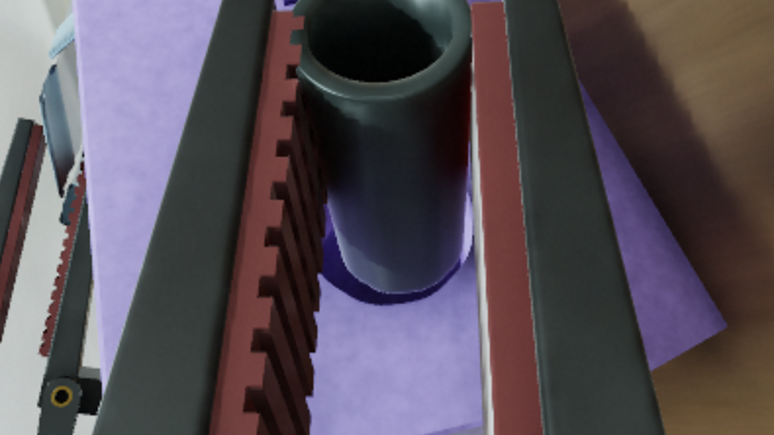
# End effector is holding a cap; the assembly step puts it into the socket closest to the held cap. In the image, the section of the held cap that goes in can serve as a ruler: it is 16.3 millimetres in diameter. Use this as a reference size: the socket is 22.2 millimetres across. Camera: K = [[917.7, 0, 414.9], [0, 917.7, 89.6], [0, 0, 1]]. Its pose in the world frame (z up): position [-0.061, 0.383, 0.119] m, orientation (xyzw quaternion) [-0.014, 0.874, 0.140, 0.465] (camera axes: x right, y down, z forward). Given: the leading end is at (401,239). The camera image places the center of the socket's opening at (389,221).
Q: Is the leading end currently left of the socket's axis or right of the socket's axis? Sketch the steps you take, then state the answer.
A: Leading end at (401,239), socket at (389,221)
Gap along the axis ≈ 8.4 mm
Pushed straight in, it lands at (401,259)
Its miss has a component of 12.4 px right
Scale that way ≈ 7.7 px/mm
Offset = 12.4 / 7.7 = 1.6 mm
=> right

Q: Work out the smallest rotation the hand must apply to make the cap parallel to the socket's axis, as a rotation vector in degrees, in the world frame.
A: [-5, -1, -11]

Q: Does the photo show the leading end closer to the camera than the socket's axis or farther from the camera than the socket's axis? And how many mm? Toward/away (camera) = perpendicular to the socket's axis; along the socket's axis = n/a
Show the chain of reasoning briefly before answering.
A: Leading end at (401,239), socket at (389,221)
Gap along the axis ≈ 8.4 mm
Pushed straight in, it lands at (401,259)
Its miss has a component of 38.6 px closer to the camera
Scale that way ≈ 7.42 px/mm
Offset = 38.6 / 7.42 = 5.2 mm
=> 5.2 mm closer

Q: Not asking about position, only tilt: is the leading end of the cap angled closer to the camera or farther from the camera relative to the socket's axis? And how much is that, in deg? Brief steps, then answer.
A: If it were straight, the cap would be seen about 18° from end-on
It's seen about 30° from end-on
Its rear end leans 30 - 18 = 12° farther from the camera, so its leading end points closer to the camera
=> 12 deg closer

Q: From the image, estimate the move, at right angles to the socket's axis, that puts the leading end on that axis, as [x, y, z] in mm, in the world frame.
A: [3.5, -4.0, -1.0]

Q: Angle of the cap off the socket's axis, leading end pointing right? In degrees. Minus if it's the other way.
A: 4

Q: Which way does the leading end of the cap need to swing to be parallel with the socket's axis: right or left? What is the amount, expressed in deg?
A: 4 deg left

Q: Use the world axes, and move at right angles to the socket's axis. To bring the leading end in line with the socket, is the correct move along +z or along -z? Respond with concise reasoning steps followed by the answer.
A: Move right ≈ -1.6 mm, along [-0.55, 0.12, -0.83]
Move farther from the camera ≈ 5.2 mm, along [0.51, -0.74, -0.45]
z: -1.6 × -0.83 + 5.2 × -0.45 = -1.0 mm
=> -z

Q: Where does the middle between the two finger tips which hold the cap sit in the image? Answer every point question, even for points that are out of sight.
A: (394,100)

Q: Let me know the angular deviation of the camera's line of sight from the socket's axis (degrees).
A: 19

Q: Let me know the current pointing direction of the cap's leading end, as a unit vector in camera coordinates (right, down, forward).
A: [0.04, 0.63, 0.78]

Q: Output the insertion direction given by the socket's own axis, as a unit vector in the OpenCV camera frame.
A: [-0.02, 0.46, 0.89]

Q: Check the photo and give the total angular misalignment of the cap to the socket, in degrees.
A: 12
